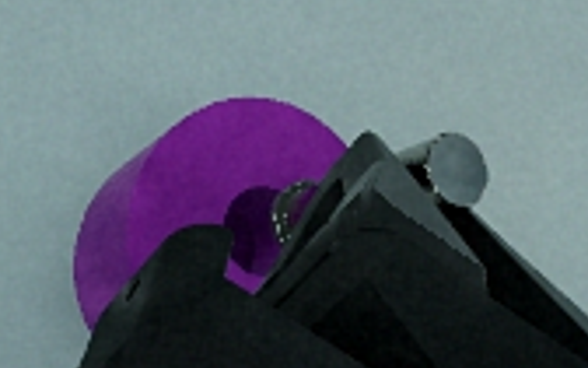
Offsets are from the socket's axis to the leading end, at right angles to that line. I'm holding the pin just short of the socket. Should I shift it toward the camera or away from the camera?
I should shift it toward the camera.
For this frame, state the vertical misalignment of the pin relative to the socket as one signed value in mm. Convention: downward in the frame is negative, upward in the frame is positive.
-2 mm
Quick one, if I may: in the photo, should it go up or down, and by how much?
Up, 2 mm
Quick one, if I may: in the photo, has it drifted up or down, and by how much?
Down, 2 mm
